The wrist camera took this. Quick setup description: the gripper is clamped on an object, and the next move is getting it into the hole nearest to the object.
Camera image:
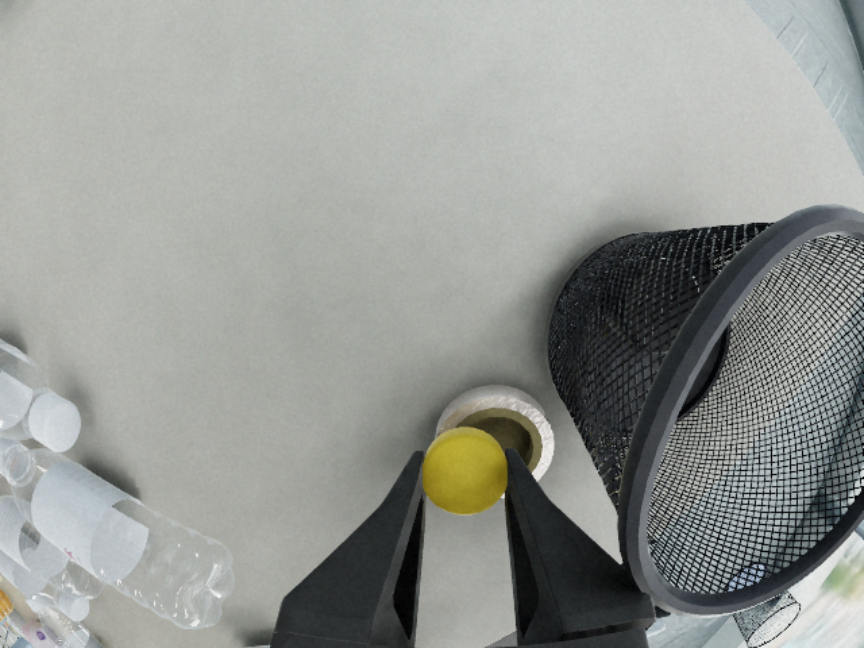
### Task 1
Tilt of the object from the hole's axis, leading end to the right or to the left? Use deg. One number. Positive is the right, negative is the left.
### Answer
-1

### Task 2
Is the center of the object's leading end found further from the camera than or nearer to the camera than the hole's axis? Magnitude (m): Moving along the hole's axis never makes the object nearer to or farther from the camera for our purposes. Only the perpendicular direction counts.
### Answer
Nearer, 0.0028 m

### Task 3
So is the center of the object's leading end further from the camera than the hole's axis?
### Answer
No

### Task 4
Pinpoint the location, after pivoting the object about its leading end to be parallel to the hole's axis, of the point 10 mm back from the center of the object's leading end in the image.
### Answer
[464, 481]

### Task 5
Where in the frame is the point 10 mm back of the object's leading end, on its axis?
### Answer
[465, 474]

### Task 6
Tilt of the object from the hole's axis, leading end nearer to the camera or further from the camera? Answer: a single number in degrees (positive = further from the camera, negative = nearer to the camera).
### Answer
15

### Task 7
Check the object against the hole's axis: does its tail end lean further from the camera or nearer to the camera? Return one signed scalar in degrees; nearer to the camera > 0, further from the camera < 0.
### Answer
15

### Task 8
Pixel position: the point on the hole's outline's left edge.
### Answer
[455, 454]

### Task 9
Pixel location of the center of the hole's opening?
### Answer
[494, 451]

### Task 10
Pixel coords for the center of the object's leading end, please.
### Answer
[464, 466]

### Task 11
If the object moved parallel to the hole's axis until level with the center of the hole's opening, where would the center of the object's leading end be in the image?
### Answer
[464, 447]

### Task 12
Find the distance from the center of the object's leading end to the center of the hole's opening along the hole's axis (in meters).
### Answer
0.0138 m
